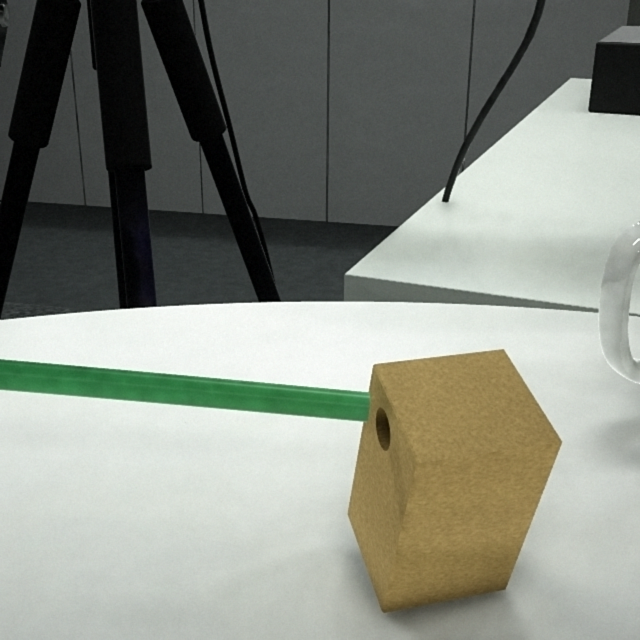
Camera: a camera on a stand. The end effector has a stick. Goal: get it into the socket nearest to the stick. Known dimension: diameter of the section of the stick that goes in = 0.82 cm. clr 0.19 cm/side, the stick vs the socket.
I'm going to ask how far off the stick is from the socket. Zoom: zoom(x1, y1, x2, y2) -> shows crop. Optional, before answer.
zoom(260, 310, 420, 470)
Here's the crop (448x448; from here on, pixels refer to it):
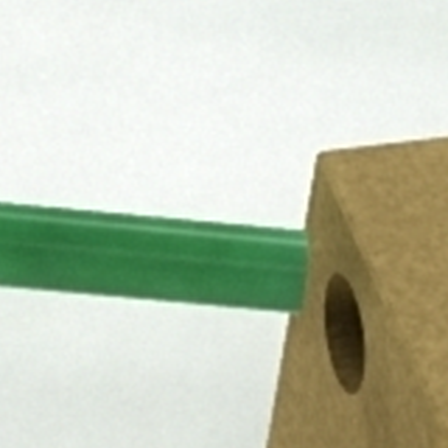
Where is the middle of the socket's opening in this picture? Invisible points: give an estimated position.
(344, 333)
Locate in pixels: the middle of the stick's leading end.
(302, 272)
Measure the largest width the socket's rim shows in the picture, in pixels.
124
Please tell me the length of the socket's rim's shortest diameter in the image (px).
38
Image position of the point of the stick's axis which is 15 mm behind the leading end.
(145, 258)
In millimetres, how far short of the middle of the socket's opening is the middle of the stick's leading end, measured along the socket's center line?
4.6 mm
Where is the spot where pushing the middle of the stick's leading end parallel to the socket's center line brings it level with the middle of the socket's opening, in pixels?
(348, 266)
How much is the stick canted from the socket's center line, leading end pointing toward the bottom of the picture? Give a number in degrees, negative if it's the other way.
12
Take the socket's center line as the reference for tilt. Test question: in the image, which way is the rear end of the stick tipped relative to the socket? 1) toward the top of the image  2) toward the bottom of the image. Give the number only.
1
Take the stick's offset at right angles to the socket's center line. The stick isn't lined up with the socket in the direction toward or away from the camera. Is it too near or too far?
Too near
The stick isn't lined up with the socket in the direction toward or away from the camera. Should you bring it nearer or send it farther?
Farther
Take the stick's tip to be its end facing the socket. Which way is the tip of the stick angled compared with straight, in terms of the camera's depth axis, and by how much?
Toward the camera, 11°
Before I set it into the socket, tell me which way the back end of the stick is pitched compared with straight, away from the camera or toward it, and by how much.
Away from the camera by 11°
